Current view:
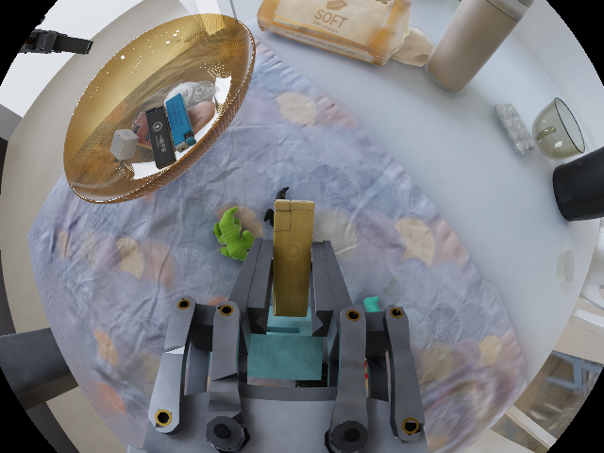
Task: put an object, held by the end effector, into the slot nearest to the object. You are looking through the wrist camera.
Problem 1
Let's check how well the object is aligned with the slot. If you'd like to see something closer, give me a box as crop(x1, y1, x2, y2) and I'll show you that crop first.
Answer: crop(180, 190, 370, 380)
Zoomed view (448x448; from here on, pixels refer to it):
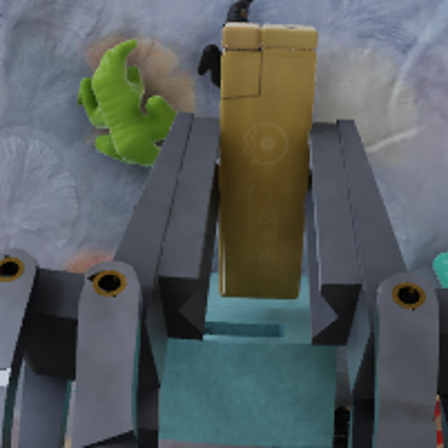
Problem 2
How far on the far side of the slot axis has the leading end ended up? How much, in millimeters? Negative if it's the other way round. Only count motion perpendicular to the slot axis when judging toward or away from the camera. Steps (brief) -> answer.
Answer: Leading end at (259, 290), slot at (240, 329)
Gap along the axis ≈ 8.0 mm
Pushed straight in, it lands at (258, 315)
Its miss has a component of 14.8 px farther from the camera
Scale that way ≈ 0.98 px/mm
Offset = 14.8 / 0.98 = 15.1 mm
Answer: 15.1
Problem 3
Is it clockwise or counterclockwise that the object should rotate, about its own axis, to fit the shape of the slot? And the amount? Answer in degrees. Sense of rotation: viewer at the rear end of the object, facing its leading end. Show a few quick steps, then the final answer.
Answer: Across its leading end, its midline runs from (219, 289) to (298, 291)
Matched to the slot, that would run from (220, 287) to (298, 292)
So it's rolled about 4° counterclockwise
Answer: Clockwise, 4°
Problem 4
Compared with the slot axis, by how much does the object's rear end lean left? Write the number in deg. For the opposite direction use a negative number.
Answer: -1
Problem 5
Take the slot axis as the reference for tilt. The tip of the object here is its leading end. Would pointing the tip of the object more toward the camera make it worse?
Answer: No
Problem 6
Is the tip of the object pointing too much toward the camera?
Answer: No
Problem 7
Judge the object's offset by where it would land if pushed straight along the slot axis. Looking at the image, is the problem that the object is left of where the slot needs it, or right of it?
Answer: It's right of it.
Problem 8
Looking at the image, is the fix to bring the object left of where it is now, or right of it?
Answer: The fix is to bring it left.
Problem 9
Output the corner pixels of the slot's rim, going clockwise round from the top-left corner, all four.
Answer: (199, 320), (285, 324), (285, 337), (191, 333)
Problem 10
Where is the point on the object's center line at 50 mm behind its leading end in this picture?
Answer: (265, 136)
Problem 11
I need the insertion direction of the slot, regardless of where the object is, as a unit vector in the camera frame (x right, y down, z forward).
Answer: [-0.02, 0.99, -0.14]
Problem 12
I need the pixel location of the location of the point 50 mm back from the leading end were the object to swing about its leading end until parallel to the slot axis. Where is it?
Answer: (262, 128)
